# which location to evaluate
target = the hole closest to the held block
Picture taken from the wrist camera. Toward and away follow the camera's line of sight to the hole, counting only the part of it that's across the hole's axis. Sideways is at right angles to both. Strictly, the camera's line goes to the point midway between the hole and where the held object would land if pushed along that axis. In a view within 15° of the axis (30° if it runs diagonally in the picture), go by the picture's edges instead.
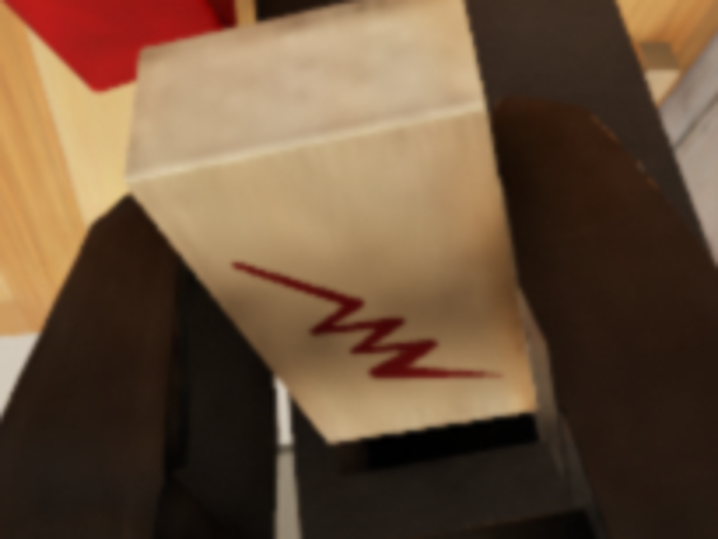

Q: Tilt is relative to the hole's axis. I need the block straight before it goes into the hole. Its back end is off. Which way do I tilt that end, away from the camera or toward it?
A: Toward the camera.
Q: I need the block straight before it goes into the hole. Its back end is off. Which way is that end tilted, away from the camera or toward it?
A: Away from the camera.
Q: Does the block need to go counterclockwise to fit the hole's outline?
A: Yes
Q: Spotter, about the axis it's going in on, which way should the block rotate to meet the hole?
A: Counterclockwise
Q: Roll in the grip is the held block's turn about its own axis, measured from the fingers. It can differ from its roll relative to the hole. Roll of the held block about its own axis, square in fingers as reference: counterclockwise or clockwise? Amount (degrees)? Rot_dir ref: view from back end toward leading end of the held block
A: 2° clockwise
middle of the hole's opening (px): (433, 396)
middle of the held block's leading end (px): (425, 376)
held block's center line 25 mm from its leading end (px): (390, 290)
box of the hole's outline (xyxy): [326, 320, 550, 477]
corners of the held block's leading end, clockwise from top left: (324, 343), (517, 310), (538, 413), (329, 446)
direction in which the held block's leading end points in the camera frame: [0.21, 0.56, 0.80]
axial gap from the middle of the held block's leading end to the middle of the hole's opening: 10.5 mm
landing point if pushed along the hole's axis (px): (434, 396)
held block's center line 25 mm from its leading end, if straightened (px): (399, 314)
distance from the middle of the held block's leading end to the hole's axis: 0.2 mm
